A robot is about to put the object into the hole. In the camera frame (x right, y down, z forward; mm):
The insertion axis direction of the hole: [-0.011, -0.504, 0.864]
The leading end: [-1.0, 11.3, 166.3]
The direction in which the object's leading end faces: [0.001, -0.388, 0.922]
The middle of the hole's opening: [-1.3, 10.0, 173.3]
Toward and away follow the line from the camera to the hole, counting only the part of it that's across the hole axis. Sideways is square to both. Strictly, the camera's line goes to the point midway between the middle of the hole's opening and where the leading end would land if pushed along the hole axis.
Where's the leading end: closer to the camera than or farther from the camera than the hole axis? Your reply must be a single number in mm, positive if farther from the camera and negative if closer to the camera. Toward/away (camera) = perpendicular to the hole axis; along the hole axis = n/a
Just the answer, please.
-2
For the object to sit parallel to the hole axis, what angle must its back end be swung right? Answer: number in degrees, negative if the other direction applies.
1
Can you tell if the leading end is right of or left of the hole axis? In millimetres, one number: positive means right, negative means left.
0
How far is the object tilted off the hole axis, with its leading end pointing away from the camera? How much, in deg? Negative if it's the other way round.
7
